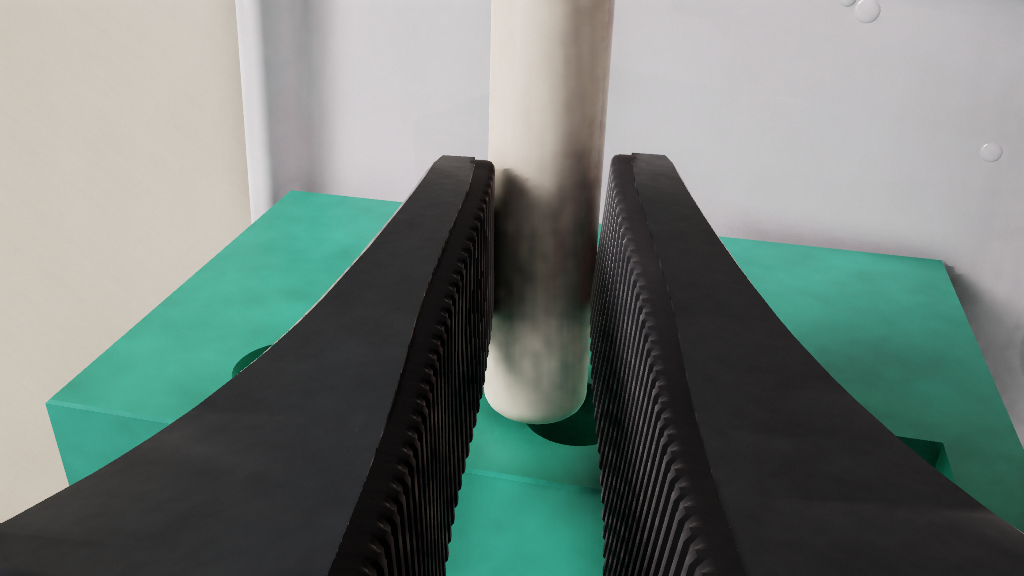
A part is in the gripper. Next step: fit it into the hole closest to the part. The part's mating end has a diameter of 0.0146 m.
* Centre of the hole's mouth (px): [575, 412]
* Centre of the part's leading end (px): [534, 404]
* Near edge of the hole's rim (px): [574, 445]
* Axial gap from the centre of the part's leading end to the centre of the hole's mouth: 0.8 mm
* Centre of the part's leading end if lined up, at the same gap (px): [575, 407]
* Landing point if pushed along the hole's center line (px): [534, 408]

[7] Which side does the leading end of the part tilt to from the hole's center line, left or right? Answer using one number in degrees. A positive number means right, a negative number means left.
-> 0

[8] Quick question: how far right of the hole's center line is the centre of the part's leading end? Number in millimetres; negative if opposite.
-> -5.9

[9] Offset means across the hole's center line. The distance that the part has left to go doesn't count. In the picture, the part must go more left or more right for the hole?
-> More right

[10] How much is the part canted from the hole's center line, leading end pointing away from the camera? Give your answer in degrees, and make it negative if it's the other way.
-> -5

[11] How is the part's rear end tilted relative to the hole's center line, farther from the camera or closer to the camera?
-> Farther

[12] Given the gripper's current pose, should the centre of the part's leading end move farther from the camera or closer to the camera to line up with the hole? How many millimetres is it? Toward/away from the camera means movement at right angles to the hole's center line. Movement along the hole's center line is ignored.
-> 0.3 mm closer

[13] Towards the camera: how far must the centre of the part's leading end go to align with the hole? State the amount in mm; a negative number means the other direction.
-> 0.3
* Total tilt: 5 degrees
